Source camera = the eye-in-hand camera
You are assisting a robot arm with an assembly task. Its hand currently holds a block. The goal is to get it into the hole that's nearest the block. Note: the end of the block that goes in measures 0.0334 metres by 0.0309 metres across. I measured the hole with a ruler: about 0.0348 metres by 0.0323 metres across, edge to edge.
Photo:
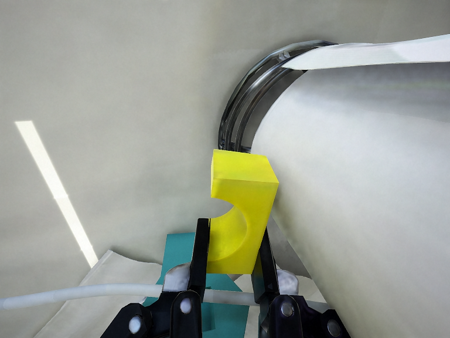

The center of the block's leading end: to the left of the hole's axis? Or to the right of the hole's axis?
right

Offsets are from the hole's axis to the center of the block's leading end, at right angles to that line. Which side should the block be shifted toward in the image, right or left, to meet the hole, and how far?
Left, 15.6 mm

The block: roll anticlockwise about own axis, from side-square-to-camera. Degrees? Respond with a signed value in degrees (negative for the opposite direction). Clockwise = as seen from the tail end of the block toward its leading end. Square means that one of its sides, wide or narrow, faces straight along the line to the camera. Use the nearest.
13

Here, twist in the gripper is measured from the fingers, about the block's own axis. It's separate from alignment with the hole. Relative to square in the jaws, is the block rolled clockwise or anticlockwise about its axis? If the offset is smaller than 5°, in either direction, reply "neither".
neither

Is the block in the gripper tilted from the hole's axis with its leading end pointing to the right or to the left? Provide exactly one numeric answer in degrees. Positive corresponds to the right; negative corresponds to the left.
0

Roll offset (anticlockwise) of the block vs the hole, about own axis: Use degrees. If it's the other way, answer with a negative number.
-11

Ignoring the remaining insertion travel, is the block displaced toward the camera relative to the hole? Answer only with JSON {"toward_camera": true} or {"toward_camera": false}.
{"toward_camera": true}

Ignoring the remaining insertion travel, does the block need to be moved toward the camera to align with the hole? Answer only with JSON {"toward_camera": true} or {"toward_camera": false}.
{"toward_camera": false}
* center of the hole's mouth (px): (195, 309)
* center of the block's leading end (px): (227, 250)
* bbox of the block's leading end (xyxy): [202, 229, 251, 275]
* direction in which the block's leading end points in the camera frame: [-0.14, 0.88, 0.45]
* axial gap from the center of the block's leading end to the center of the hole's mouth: 82.1 mm
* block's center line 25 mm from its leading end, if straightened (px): (233, 220)
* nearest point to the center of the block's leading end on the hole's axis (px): (204, 239)
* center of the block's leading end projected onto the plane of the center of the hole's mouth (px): (213, 319)
